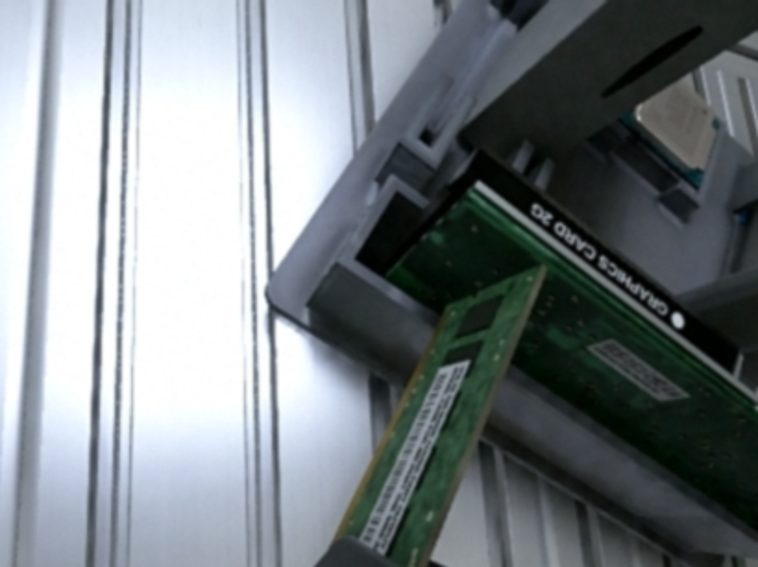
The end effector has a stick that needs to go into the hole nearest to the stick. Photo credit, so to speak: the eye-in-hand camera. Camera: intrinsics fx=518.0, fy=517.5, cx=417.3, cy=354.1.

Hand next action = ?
Move the stick 1.23 cm right and 0.60 cm farther from the camera. Then guide it straight in.
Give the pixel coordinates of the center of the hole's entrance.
(646, 64)
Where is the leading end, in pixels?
(491, 289)
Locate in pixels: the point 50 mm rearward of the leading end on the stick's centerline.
(389, 513)
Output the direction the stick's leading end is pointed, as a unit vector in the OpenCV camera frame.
[0.41, -0.82, 0.41]
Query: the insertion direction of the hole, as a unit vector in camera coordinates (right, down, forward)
[0.42, -0.83, 0.38]
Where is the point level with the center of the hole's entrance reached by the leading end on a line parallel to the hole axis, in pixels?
(613, 30)
